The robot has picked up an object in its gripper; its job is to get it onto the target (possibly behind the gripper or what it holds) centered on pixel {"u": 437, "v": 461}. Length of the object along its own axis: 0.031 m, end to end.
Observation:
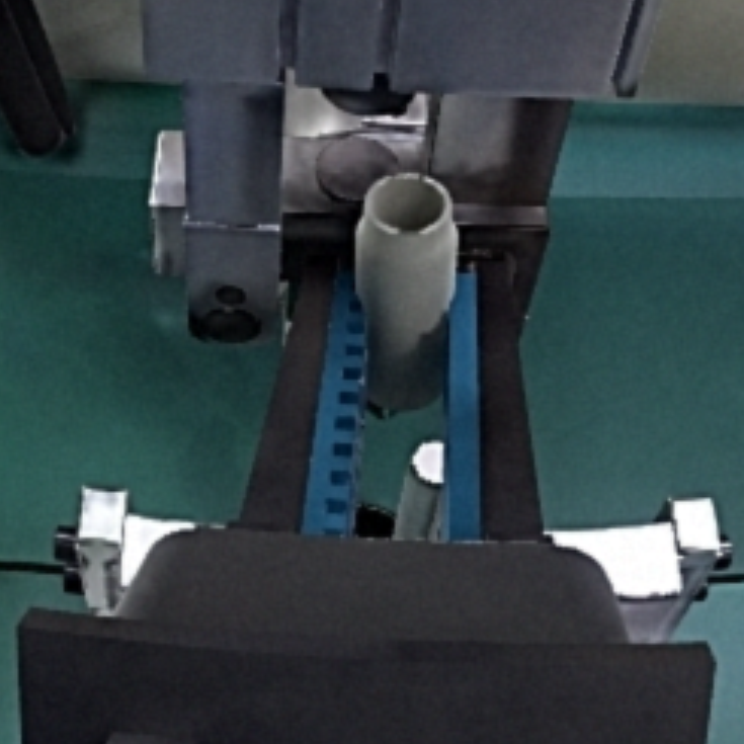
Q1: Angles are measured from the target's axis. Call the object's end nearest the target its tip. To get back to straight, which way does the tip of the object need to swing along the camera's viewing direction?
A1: Away from the camera
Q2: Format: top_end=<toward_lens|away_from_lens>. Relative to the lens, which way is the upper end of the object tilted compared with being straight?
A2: top_end=away_from_lens
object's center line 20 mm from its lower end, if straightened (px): [418, 284]
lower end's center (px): [402, 378]
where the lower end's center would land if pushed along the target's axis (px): [387, 455]
